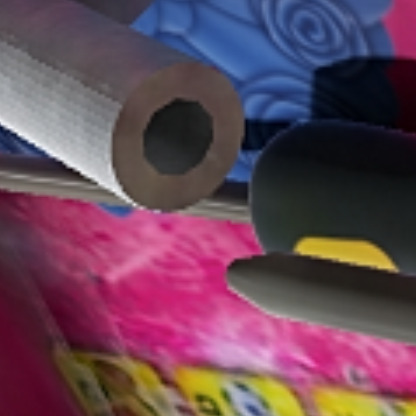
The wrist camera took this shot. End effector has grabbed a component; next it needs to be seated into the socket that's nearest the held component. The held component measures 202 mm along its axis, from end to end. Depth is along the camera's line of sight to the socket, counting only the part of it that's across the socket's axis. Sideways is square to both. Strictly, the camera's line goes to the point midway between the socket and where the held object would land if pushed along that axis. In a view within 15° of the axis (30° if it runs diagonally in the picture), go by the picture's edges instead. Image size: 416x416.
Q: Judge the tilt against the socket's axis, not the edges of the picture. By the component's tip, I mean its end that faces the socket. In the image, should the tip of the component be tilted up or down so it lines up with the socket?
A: up
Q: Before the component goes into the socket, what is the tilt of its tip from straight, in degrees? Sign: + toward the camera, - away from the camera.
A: +7°
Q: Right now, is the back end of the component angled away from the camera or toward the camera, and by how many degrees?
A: Away from the camera, 7 degrees
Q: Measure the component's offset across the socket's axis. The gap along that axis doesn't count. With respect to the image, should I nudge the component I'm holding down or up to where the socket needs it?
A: up
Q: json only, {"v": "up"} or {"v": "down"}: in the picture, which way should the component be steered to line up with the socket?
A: {"v": "up"}
